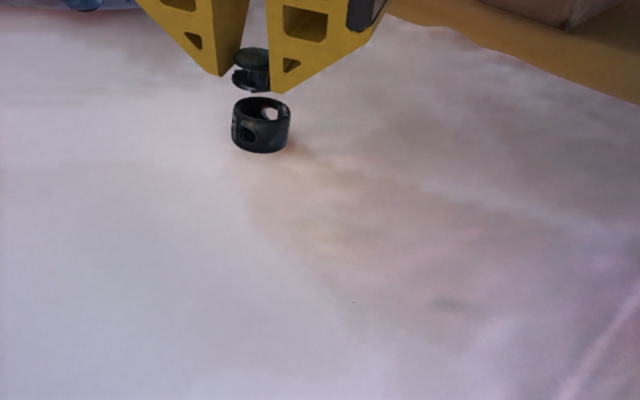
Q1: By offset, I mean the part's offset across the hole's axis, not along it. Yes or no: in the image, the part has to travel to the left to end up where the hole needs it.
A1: No
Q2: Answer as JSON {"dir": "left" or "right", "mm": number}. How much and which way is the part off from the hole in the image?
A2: {"dir": "left", "mm": 2.7}
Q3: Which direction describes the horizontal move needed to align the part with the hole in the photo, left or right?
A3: Right
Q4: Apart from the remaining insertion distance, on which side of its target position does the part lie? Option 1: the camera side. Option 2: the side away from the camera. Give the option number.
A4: 2
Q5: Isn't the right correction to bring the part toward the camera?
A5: Yes
